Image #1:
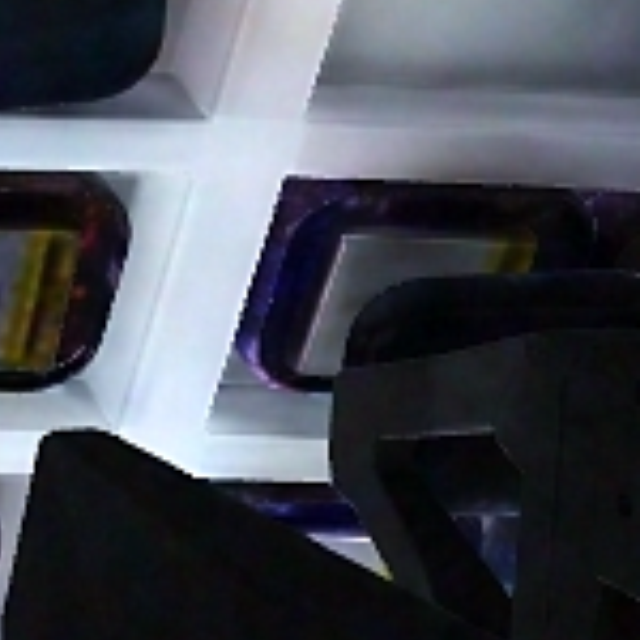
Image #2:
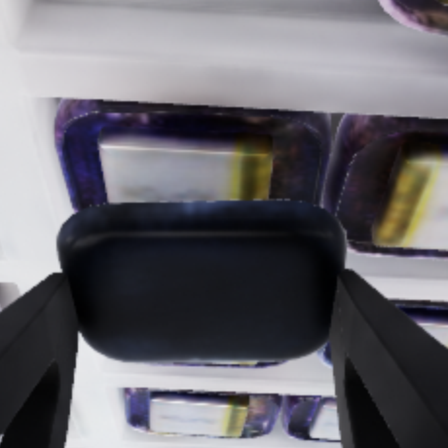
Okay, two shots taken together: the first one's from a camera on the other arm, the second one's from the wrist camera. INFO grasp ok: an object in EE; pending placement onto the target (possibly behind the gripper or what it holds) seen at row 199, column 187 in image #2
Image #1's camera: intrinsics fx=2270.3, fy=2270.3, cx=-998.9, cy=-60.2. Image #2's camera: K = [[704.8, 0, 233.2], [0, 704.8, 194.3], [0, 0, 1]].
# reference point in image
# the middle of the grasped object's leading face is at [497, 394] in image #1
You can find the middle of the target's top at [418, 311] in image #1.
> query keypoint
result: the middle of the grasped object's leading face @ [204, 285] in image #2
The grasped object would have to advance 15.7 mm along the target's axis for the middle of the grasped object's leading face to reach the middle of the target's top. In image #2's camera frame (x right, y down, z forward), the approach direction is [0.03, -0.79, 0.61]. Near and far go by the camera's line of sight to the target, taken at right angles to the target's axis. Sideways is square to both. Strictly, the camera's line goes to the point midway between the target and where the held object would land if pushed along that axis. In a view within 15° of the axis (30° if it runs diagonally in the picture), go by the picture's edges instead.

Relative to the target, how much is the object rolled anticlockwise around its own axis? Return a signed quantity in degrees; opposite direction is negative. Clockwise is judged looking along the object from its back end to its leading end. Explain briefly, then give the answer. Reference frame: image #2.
Across its leading end, its midline runs from [67, 287] to [343, 282]
Matched to the target, that would run from [66, 282] to [342, 288]
So it's rolled about 4° anticlockwise
=> 4
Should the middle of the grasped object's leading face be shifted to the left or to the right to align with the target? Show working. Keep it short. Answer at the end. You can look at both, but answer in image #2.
Leading end at [204, 285], target at [187, 199]
Gap along the axis ≈ 15.7 mm
Pushed straight on, it lands at [209, 210]
Its miss has a component of 23.1 px to the right
Scale that way ≈ 5.57 px/mm
Offset = 23.1 / 5.57 = 4.1 mm
=> left
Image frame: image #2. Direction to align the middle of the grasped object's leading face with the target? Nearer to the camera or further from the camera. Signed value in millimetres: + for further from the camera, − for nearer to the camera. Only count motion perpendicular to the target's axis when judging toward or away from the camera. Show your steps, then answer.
Image #2: leading end at [204, 285], target at [187, 199]
Image #1: leading end at [497, 394], target at [418, 311]
Let g be the gap along the axis, d the offset away from image #2's camera, and s the offset to the right in image #2
s ≈ 4.2 mm
In image #2 it looks 14.2 mm out along the axis: 0.8 g + 0.61 d - 0.01 s = 14.2
In image #1 it looks 0.6 mm across the axis (right is positive): -0.76 d + 0.65 s = 0.6
Solving: g = 15.7 mm, d = 2.8 mm
=> -2.8
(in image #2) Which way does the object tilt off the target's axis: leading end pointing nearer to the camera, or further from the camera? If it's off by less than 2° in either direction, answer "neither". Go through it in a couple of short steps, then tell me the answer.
If it were straight, the object would be seen about 60° from end-on
It's seen about 49° from end-on
Its back end leans 60 - 49 = 11° nearer to the camera, so its leading end points further from the camera
=> further
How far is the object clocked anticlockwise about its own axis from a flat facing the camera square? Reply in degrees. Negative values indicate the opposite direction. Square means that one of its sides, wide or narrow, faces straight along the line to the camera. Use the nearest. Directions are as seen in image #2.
5
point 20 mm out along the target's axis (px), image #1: [492, 395]
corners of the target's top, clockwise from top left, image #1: [345, 234], [545, 240], [488, 385], [295, 379]
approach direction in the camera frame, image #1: [0.03, -0.45, 0.89]
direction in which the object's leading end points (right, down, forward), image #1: [0.00, -0.28, 0.96]
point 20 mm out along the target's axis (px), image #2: [178, 297]
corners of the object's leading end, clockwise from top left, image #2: [43, 203], [352, 196], [335, 351], [86, 356]
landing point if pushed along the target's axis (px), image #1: [438, 328]
